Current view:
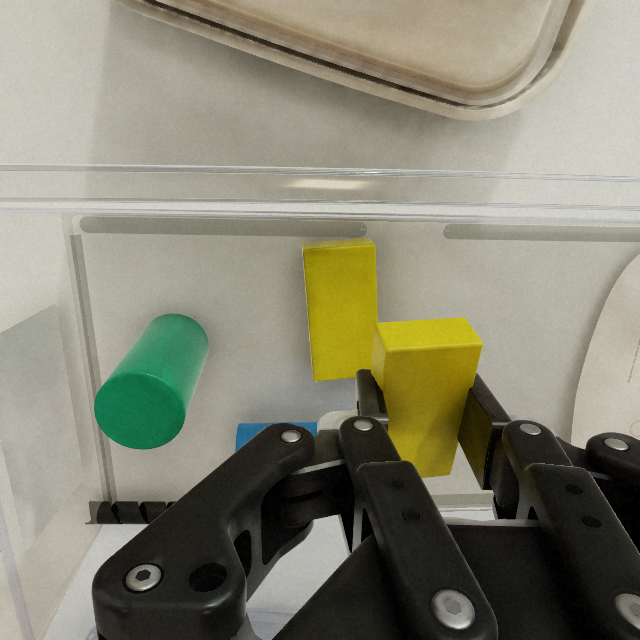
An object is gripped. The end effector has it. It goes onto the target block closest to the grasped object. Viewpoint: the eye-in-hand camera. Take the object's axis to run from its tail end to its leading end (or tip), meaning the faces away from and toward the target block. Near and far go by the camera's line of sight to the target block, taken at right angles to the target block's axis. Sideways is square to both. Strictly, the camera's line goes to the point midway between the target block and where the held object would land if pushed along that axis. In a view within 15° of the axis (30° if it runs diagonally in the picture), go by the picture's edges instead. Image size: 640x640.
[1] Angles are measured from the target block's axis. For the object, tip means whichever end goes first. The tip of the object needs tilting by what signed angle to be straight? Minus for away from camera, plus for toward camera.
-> -14°
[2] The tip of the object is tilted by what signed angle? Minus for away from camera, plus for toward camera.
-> +14°
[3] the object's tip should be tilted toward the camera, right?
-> no
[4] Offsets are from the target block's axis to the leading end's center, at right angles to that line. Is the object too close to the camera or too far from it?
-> Too far
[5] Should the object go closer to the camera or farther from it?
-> Closer
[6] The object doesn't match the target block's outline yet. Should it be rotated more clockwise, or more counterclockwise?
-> It should be rotated more counterclockwise.
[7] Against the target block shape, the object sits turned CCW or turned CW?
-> CW
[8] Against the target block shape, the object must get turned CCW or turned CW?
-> CCW
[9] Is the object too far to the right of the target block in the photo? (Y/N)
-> Y
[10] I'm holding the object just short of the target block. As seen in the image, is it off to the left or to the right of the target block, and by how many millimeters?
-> To the right, 12 mm
